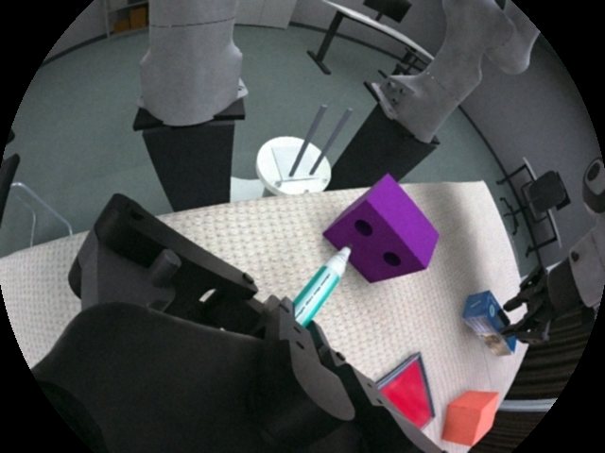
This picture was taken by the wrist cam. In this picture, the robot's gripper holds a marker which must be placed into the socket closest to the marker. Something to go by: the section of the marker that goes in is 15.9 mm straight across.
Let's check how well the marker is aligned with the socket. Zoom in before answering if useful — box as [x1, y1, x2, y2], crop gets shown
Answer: [300, 200, 400, 300]
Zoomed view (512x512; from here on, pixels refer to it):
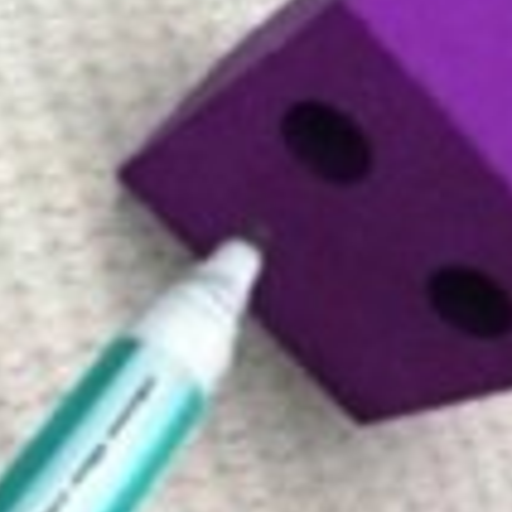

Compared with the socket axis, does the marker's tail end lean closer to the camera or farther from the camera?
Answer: closer

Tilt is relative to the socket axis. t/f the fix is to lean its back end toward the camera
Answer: false

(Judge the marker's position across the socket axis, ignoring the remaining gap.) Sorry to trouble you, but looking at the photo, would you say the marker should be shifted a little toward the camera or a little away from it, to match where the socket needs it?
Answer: away

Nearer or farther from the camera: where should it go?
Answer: farther

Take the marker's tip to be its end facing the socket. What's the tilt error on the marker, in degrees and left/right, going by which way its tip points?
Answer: 2° left

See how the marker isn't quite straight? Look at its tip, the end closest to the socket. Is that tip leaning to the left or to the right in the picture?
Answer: Left

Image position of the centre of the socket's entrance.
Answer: (325, 143)

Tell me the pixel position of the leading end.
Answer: (261, 228)

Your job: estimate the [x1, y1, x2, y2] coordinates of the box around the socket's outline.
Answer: [280, 100, 373, 185]

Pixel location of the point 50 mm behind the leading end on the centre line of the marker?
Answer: (100, 450)

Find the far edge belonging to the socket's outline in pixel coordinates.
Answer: (306, 170)

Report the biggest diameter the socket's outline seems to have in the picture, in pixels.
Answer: 106 px

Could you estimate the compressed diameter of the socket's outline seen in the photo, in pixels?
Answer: 68 px

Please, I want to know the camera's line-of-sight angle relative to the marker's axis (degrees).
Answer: 46°

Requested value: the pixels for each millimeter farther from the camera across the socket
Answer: 3.6

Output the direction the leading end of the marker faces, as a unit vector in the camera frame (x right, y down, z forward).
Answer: [0.56, -0.53, 0.64]

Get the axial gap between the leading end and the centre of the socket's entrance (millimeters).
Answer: 26.2 mm

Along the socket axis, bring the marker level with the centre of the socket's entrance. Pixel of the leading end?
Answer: (337, 129)
